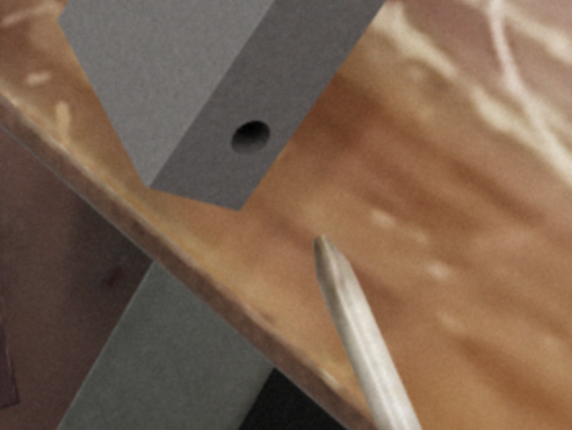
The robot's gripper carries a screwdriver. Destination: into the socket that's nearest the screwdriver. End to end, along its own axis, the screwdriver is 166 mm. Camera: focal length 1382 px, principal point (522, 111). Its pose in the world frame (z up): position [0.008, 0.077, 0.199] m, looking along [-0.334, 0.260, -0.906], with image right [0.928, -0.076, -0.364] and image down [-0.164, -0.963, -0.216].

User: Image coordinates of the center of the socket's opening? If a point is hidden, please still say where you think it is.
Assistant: (250, 137)

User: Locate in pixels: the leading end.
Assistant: (318, 237)

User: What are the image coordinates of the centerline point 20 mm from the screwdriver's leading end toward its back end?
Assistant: (376, 375)

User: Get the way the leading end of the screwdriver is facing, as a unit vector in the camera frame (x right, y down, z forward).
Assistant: [-0.42, -0.80, 0.43]

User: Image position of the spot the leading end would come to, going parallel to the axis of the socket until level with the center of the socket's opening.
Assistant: (259, 144)

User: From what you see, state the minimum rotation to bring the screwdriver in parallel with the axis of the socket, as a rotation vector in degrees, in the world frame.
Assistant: [-12, -4, 14]

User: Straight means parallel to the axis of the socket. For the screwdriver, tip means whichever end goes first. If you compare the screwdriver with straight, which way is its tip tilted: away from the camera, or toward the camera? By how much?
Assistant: Toward the camera, 17 degrees

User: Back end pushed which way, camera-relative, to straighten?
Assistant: Toward the camera.

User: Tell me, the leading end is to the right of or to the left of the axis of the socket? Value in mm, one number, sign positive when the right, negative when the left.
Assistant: 0.5

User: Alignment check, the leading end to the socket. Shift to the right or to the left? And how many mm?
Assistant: left, 0.5 mm

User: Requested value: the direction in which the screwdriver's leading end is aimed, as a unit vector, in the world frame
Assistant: [-0.40, 0.92, -0.06]

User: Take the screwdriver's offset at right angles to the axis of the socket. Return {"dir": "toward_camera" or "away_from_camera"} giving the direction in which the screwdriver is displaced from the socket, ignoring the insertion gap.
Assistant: {"dir": "away_from_camera"}

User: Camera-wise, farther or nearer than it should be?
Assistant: Farther

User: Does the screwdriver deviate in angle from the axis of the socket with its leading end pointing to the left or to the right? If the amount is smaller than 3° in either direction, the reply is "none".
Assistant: right

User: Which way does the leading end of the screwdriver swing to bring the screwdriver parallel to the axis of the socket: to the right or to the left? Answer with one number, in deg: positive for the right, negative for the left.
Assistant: -9
